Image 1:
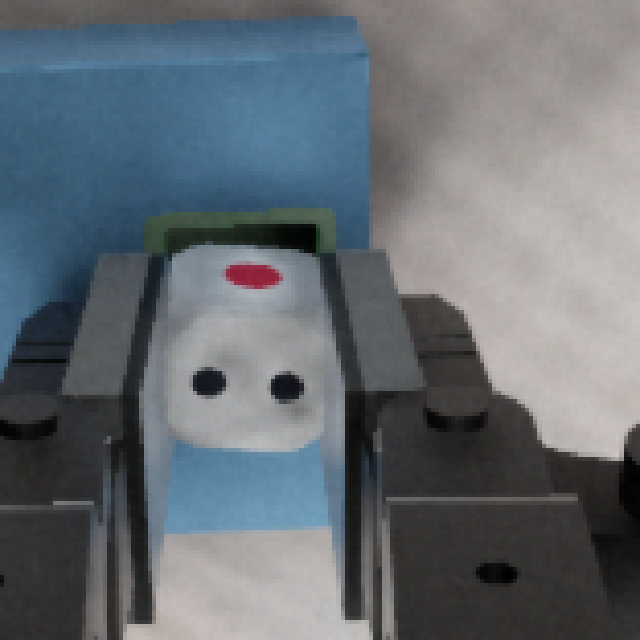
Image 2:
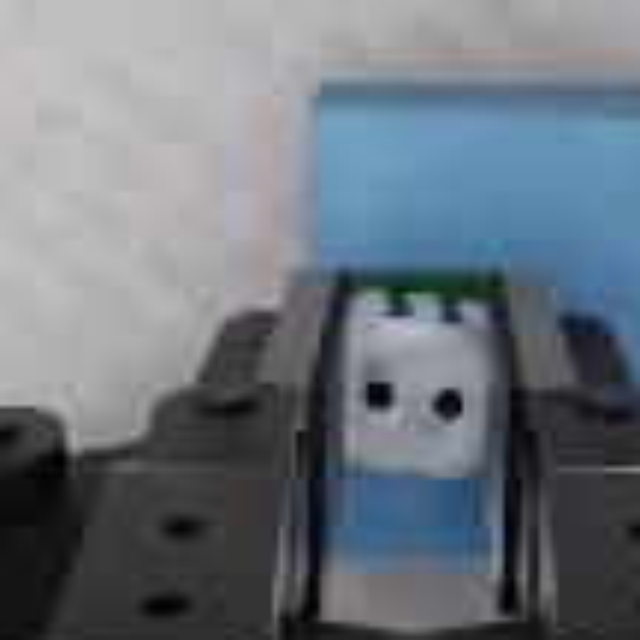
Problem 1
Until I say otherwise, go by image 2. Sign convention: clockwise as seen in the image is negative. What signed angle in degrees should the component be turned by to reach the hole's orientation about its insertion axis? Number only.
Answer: 6.4
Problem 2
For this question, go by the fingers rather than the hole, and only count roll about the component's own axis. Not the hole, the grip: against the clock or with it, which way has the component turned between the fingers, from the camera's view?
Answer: with
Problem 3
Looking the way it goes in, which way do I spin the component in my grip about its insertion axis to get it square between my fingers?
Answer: Counterclockwise
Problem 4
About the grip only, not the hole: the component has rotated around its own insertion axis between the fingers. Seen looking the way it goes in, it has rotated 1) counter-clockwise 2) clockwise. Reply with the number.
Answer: 2
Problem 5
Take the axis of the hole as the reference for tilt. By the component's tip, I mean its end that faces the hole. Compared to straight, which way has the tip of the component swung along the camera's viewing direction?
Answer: Away from the camera
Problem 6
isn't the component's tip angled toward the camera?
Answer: no
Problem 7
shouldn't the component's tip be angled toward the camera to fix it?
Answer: yes
